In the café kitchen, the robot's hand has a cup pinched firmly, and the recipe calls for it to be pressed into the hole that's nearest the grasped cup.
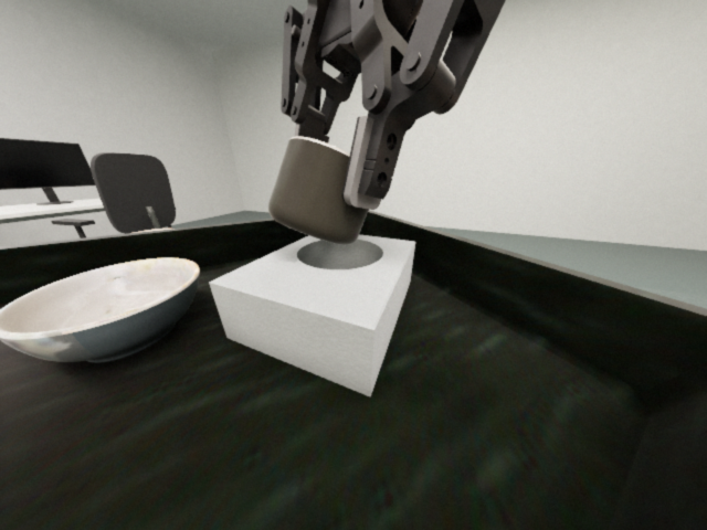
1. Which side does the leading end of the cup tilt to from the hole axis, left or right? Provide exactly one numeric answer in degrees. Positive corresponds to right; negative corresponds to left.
-23
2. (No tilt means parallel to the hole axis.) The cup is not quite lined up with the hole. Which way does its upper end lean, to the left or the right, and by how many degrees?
To the right, 23°
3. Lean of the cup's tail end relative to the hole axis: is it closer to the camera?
No
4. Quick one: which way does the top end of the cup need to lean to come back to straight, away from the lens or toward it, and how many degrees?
Toward the lens, 11°
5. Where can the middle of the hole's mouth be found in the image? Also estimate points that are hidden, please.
x=340, y=251
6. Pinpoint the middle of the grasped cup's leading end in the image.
x=311, y=232
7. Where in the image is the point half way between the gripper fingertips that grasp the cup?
x=329, y=191
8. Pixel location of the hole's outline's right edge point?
x=382, y=249
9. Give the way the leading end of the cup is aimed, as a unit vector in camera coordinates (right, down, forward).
[-0.36, 0.92, 0.17]
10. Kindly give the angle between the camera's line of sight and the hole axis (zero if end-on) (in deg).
69°
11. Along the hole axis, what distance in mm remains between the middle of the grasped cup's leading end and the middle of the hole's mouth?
14.3 mm
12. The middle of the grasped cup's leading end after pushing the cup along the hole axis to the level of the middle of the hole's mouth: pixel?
x=313, y=253
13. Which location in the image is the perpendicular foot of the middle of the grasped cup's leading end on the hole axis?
x=340, y=230
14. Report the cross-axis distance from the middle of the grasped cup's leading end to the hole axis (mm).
18.2 mm
